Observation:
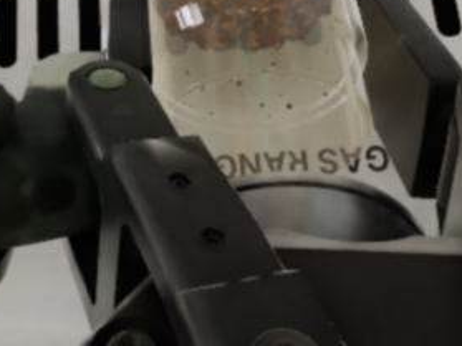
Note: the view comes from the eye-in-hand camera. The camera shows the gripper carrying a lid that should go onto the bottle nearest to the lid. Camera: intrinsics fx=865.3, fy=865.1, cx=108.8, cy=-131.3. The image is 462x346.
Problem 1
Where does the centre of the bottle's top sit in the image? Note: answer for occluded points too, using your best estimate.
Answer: (260, 137)
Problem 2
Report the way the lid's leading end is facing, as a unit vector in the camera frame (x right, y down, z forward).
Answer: [0.02, -0.52, 0.85]
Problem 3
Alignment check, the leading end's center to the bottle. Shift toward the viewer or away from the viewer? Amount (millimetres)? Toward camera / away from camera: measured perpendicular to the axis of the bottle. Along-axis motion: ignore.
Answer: 0.0 mm
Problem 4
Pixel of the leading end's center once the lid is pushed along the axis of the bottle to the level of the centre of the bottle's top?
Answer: (261, 136)
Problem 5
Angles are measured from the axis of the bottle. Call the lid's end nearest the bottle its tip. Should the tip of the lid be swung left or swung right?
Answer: It should be swung right.
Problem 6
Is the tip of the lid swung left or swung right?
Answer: It's swung left.
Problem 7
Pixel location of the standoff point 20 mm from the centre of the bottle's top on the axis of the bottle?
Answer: (274, 248)
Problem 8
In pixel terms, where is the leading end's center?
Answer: (277, 266)
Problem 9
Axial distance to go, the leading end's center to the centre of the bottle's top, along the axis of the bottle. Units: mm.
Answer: 22.9 mm
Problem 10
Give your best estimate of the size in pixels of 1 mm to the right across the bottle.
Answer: 5.7
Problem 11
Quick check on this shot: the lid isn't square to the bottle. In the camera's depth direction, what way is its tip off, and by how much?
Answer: Away from the camera, 9°
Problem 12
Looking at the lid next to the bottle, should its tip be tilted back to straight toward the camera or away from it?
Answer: Its tip should be tilted back toward the camera.
